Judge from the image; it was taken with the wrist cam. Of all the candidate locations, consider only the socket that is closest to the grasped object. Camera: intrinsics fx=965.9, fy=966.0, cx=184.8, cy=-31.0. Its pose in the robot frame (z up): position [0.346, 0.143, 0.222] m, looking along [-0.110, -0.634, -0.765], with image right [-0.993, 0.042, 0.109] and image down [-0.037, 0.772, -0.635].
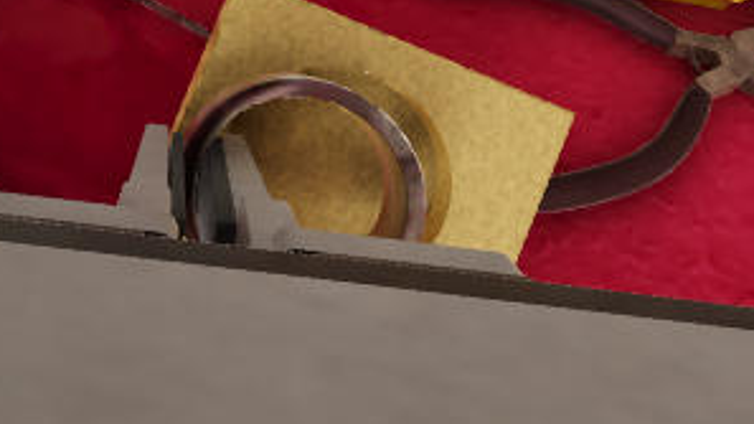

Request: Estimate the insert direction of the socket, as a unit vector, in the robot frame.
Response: [-0.09, -0.61, -0.79]
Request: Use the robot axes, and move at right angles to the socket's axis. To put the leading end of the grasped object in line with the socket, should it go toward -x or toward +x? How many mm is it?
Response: 9.8 mm -x
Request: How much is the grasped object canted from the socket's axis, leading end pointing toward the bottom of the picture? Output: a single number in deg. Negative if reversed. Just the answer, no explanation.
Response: 0
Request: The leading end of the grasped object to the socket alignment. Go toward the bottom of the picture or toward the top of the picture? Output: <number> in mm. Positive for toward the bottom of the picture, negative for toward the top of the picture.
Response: -0.2
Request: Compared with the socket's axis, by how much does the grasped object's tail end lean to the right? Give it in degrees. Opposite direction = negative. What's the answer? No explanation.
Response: 0
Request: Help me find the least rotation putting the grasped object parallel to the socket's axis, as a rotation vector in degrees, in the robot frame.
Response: [0, 0, 0]
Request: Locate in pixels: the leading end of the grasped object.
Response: (289, 181)
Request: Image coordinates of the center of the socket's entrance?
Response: (336, 177)
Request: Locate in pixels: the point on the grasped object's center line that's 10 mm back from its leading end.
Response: (296, 191)
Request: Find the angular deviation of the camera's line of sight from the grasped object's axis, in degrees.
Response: 13
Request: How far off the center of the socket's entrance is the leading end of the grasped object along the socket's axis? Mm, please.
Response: Unclear from nearly end-on: about 0 to 17 mm. A side view would help.
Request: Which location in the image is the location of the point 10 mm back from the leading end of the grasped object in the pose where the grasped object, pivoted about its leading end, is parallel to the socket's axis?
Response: (296, 191)
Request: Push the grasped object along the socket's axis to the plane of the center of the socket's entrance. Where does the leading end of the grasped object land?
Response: (287, 178)
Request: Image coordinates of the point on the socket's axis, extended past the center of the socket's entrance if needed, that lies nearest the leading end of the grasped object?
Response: (339, 179)
